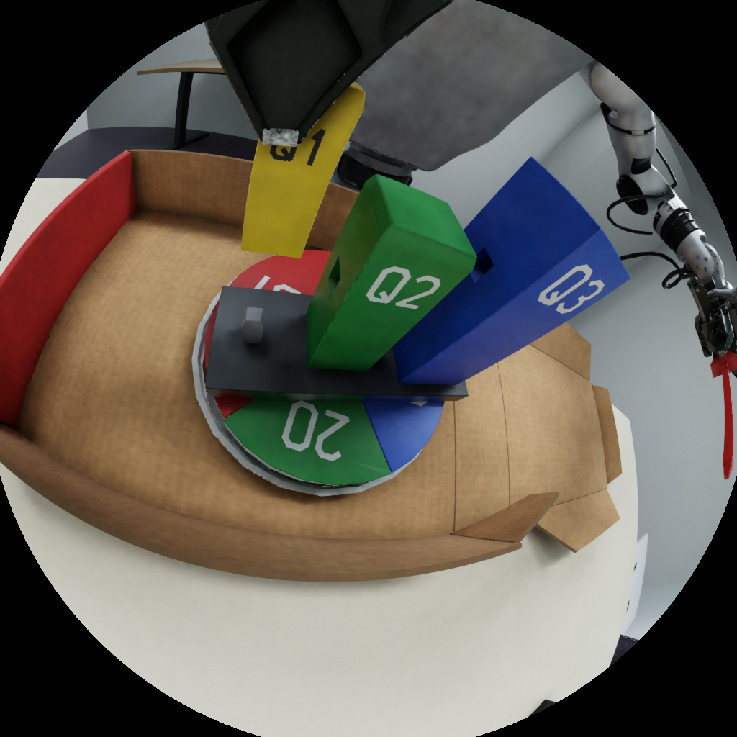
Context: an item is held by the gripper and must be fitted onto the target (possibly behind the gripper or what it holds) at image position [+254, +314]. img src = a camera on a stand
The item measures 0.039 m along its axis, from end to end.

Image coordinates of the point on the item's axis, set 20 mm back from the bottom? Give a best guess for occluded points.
(294, 163)
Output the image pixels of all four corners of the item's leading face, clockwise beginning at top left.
(251, 215), (303, 224), (300, 259), (240, 251)
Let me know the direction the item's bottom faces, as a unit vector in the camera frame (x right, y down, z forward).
[-0.41, 0.38, 0.83]
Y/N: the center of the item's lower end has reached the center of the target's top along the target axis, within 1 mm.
no
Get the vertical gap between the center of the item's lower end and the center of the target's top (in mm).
25.1 mm
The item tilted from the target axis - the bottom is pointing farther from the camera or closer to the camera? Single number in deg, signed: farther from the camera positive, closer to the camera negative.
0
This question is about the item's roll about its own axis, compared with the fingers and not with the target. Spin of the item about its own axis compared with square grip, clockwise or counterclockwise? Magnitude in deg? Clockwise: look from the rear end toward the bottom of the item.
counterclockwise, 2 degrees
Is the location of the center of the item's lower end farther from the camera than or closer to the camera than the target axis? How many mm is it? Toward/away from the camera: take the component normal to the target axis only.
farther, 6.4 mm
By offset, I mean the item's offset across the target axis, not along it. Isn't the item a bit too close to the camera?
No
